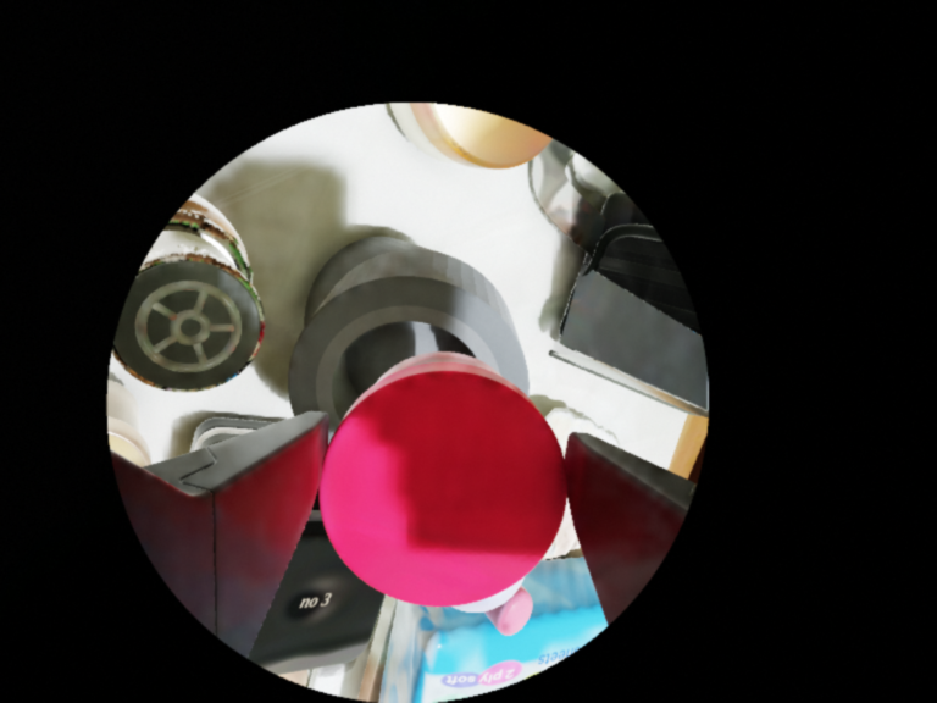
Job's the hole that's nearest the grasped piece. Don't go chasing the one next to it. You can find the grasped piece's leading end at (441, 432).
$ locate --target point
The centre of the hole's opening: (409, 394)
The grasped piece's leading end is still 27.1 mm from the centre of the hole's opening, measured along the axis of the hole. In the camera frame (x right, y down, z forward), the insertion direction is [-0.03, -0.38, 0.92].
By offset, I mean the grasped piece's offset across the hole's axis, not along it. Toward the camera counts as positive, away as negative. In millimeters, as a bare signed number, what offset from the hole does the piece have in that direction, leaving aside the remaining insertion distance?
2.3
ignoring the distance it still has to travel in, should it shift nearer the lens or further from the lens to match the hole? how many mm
further from the lens, 2.3 mm
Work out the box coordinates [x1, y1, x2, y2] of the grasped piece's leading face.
[358, 350, 523, 509]
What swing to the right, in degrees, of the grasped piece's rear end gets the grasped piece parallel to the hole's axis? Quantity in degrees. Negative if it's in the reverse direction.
0
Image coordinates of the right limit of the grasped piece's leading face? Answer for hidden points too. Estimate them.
(523, 438)
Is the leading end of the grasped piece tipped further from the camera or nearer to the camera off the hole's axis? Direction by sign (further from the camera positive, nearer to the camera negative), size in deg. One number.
+13
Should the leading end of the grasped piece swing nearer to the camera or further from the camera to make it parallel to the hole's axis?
nearer
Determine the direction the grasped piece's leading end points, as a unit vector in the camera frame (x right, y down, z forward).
[-0.06, -0.16, 0.98]
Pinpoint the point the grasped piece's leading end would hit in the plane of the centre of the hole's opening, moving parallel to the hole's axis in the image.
(443, 391)
